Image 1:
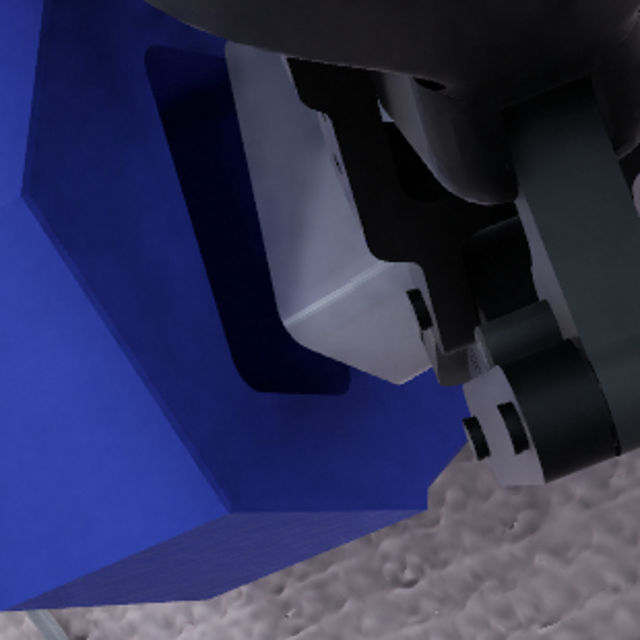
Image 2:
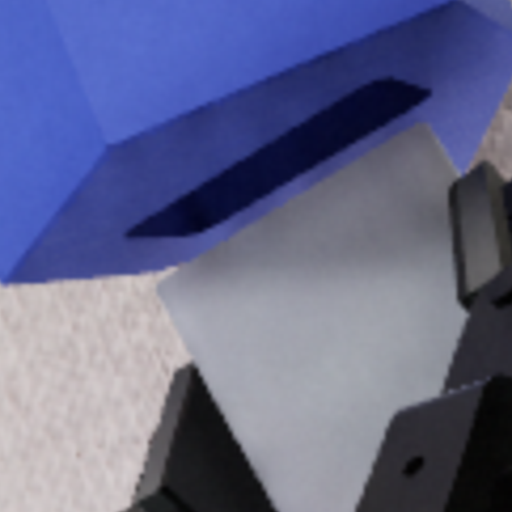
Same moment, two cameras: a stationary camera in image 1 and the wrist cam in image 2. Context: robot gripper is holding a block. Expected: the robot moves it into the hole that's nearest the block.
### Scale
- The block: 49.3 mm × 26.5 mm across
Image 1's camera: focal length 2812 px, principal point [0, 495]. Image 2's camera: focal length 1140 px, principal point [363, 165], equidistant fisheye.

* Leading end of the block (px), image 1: [316, 209]
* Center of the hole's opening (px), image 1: [248, 220]
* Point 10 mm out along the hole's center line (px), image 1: [306, 191]
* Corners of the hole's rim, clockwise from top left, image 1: [136, 40], [254, 63], [357, 396], [242, 391]
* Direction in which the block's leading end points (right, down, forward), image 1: [-0.68, 0.42, 0.60]
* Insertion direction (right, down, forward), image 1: [-0.72, 0.34, 0.61]
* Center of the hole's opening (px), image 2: [279, 164]
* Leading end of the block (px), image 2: [301, 218]
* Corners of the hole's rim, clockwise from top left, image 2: [113, 239], [380, 74], [439, 93], [199, 235]
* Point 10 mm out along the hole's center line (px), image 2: [306, 220]
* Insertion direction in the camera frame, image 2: [-0.44, -0.87, 0.20]
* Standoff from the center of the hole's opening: 8.7 mm
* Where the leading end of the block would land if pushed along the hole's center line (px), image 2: [278, 170]
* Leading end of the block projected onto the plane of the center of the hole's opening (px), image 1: [266, 234]

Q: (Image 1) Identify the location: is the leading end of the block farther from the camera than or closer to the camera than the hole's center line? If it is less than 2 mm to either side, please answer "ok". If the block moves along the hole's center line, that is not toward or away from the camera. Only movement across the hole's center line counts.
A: Farther

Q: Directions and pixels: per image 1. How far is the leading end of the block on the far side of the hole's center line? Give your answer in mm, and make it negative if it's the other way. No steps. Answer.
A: 2.5

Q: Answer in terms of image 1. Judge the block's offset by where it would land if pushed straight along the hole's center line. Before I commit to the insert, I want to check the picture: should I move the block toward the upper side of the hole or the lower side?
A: Move it toward the upper side in the picture.

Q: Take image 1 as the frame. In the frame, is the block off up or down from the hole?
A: down

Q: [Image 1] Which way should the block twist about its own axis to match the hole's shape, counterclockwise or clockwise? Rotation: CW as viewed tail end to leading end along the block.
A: Counterclockwise

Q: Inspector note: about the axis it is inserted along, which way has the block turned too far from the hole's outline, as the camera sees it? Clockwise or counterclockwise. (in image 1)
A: clockwise

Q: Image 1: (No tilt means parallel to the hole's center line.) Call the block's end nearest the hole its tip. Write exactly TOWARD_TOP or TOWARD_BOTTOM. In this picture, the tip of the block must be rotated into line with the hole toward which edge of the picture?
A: TOWARD_TOP
